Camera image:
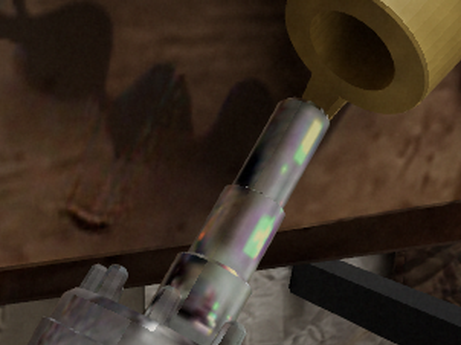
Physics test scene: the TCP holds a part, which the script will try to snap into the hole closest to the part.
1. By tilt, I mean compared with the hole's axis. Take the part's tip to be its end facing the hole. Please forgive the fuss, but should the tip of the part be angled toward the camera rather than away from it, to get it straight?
Yes

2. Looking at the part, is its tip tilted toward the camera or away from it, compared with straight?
away

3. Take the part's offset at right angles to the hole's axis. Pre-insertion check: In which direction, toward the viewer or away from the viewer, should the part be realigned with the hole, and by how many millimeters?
Toward the viewer, 9 mm

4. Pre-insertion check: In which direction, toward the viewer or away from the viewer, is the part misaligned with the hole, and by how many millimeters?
Away from the viewer, 9 mm

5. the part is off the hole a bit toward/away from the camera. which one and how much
away, 9 mm

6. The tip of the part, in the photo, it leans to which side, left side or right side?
left
